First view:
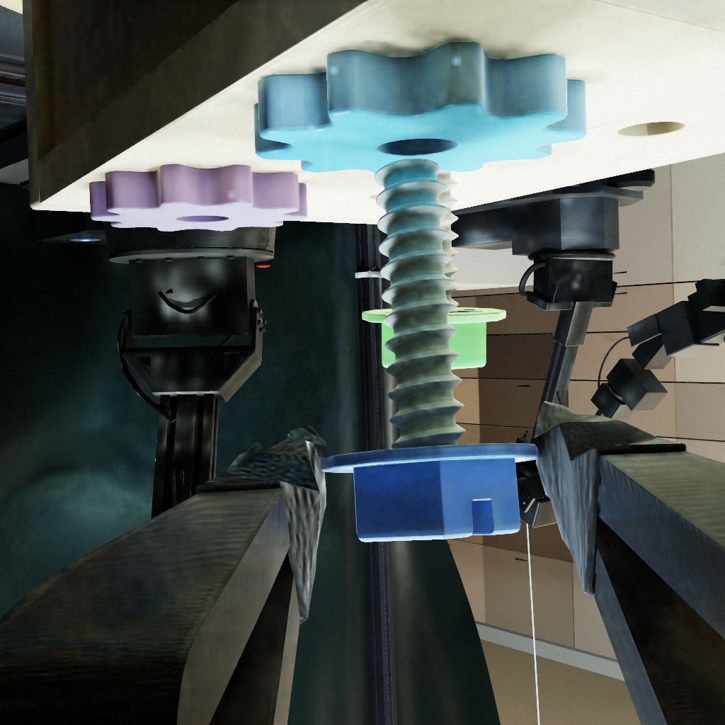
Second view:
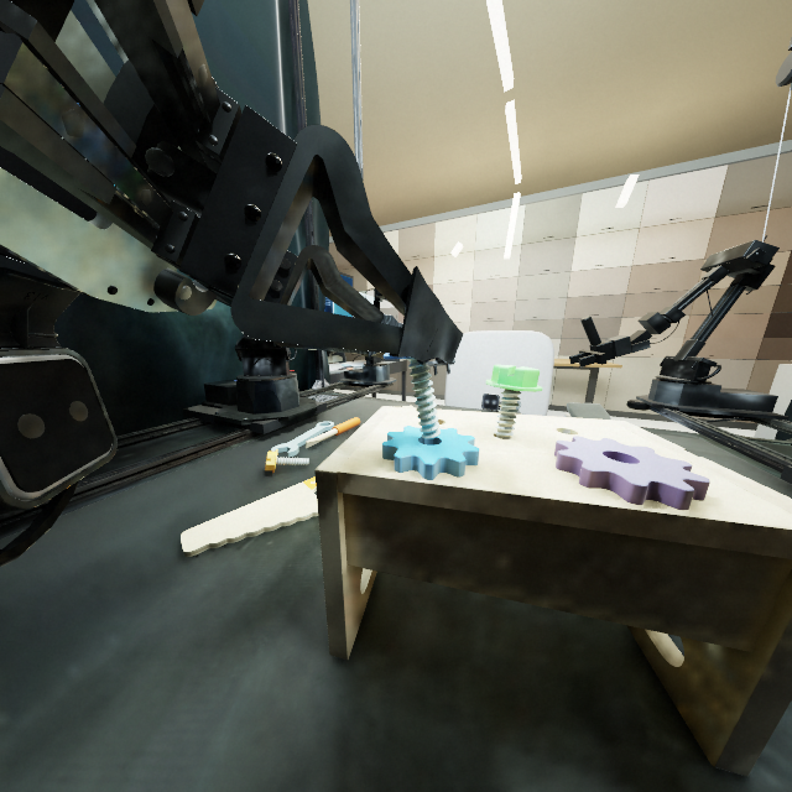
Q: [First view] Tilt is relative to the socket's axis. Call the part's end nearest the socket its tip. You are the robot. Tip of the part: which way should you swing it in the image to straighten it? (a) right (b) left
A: a

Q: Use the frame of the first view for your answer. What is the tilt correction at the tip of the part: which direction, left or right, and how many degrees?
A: Right, 2°

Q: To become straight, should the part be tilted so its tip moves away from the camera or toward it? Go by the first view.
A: It should be tilted so its tip moves toward the camera.

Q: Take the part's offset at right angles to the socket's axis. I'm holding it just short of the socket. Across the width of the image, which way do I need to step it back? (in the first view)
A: To the right.

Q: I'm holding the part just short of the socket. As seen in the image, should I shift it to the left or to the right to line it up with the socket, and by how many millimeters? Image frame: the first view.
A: To the right, 1.8 mm
